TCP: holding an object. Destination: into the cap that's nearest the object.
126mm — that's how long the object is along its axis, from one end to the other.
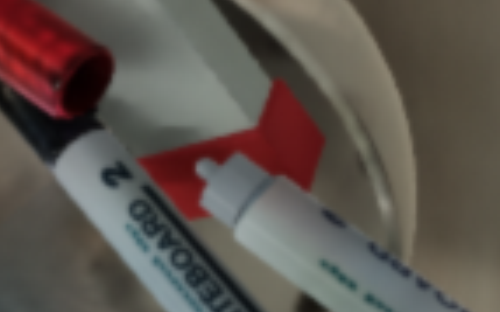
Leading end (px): (198,162)
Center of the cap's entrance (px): (88,84)
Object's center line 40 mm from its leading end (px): (386,301)
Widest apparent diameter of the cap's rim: 70 px
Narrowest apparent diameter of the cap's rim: 37 px
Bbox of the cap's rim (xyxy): [62, 53, 112, 114]
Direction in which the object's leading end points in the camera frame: [-0.80, -0.58, 0.17]
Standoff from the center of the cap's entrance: 26.7 mm
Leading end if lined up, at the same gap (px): (200,161)
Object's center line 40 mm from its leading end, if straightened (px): (388,294)
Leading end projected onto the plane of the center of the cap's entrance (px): (85,84)
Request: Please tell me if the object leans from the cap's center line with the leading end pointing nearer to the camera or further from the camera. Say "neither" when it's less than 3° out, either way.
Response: Nearer
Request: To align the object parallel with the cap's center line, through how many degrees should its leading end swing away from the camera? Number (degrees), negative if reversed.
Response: 7
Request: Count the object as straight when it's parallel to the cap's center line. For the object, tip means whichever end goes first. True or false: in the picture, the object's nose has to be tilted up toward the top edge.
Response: False
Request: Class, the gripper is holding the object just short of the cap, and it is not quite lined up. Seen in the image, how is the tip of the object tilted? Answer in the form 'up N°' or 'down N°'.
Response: up 2°
